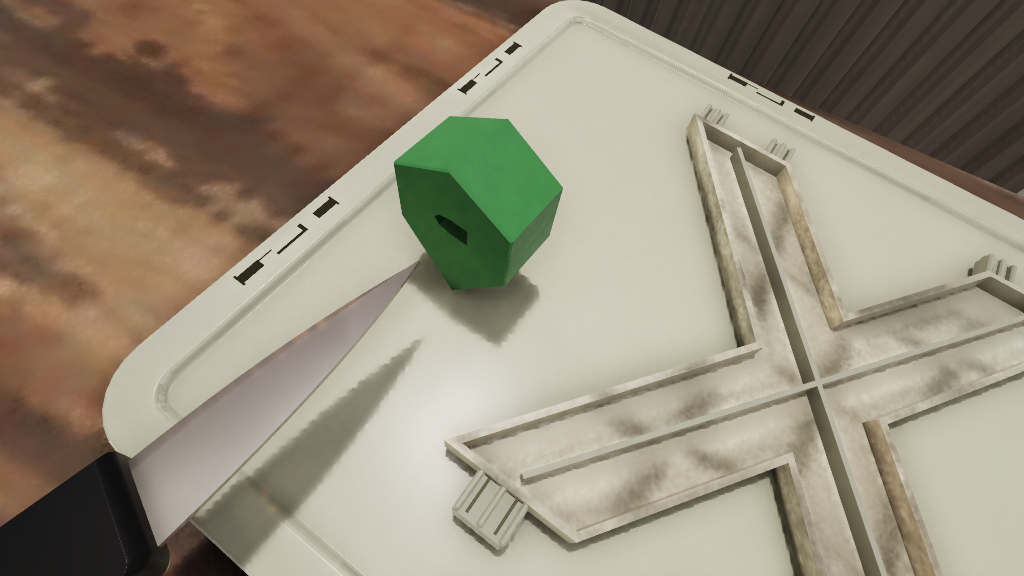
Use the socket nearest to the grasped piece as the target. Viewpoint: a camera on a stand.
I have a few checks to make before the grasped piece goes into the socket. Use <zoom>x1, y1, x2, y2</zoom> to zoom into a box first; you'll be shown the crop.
<zoom>290, 120, 510, 340</zoom>
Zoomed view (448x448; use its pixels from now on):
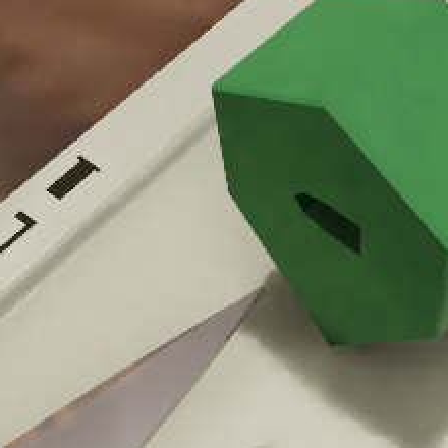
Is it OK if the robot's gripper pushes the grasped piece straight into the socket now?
No. Swing the grasped piece's rear end 3° down in the image and 3° away from the camera, pivoting on its leading end. Then guide it straight in.
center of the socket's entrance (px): (326, 218)
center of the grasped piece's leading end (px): (263, 287)
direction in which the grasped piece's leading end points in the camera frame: [0.61, -0.63, 0.49]
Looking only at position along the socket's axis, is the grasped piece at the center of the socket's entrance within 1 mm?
no
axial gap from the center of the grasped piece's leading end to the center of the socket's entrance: 12 mm
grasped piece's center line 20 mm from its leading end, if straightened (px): (140, 407)
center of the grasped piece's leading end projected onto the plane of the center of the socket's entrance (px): (328, 224)
